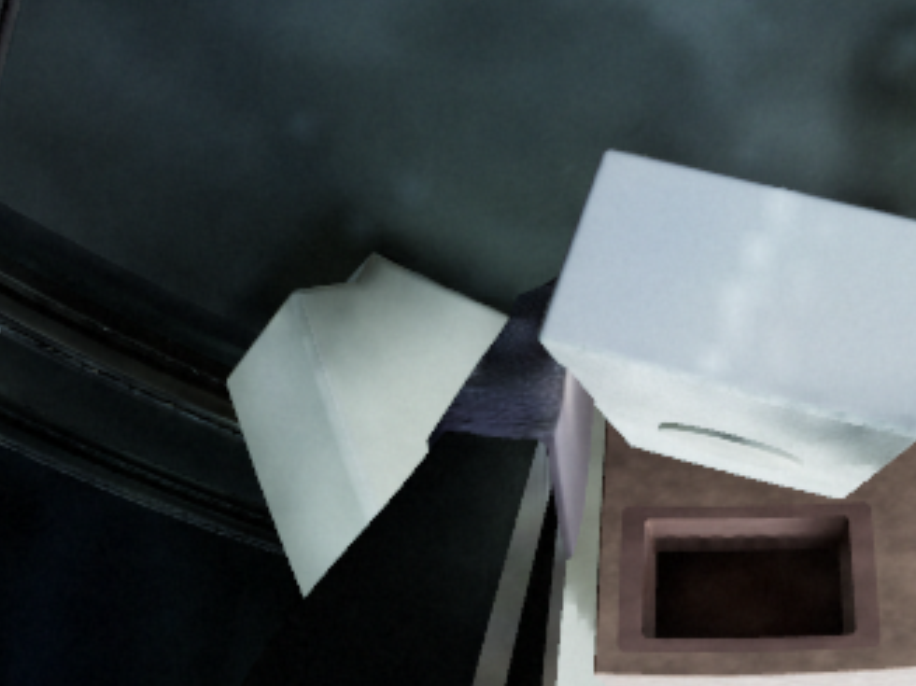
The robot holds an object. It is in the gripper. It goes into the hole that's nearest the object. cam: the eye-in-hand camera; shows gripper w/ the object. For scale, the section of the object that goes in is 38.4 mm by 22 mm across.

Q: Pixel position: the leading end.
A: [751, 413]

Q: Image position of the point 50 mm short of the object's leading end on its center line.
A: [753, 340]

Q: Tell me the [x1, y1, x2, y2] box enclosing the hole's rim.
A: [641, 515, 856, 638]

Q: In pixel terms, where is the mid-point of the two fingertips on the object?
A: [759, 282]

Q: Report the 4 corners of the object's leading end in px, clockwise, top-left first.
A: [662, 328], [872, 379], [844, 500], [627, 445]

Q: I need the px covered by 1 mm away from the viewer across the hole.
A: 4.8

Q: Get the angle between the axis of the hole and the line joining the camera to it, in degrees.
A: 14 deg

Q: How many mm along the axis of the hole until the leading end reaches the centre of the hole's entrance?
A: Can't tell exactly from nearly end-on: probably 23 to 42 mm. A look from the side would settle it.

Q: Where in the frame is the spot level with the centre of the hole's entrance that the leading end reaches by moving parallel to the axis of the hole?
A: [751, 476]

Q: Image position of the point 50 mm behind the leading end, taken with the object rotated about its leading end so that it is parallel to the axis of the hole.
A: [749, 248]

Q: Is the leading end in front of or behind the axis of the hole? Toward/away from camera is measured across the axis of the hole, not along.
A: behind

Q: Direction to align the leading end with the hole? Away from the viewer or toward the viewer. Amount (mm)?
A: toward, 21.6 mm

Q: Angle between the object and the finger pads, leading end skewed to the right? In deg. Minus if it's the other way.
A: 1

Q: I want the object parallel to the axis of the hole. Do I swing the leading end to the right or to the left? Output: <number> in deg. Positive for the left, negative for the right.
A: 0

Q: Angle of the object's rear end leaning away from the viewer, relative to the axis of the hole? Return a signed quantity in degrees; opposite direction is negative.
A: -14

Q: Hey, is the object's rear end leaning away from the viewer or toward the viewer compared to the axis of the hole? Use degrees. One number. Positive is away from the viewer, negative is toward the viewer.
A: -14

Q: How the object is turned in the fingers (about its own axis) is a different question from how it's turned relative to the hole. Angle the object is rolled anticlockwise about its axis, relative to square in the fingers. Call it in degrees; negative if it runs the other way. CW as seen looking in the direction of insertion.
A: -15

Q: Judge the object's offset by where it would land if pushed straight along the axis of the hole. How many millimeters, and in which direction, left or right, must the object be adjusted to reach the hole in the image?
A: 1.1 mm, left

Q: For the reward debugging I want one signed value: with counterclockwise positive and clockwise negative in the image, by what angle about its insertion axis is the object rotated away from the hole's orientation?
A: -15°
